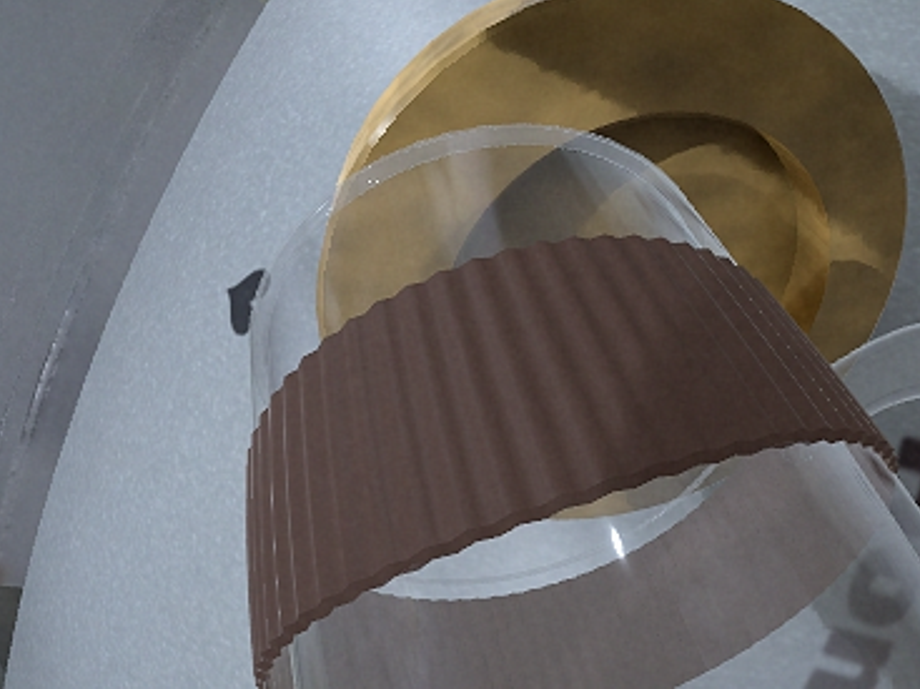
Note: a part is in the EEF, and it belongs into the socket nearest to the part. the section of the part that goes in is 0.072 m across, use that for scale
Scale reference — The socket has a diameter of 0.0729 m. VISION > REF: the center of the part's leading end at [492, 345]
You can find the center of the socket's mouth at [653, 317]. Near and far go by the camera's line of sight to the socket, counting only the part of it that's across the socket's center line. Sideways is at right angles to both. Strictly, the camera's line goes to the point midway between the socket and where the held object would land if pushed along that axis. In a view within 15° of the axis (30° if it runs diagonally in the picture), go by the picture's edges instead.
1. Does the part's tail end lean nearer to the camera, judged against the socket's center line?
no
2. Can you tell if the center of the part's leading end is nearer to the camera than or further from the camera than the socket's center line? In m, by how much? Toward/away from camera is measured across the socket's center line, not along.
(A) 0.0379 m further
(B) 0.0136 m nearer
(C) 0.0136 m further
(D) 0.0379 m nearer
B
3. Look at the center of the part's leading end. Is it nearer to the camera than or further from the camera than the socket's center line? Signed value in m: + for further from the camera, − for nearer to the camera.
-0.0136
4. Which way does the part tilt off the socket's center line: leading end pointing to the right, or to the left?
left
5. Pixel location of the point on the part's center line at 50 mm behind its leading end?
[608, 654]
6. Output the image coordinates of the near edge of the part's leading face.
[388, 149]
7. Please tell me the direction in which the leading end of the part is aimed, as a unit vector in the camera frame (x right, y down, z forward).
[-0.23, -0.48, 0.85]
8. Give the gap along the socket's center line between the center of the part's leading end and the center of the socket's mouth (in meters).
0.0075 m
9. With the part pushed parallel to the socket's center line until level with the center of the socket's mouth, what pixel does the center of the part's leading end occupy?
[486, 317]
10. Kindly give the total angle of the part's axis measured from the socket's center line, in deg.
8°
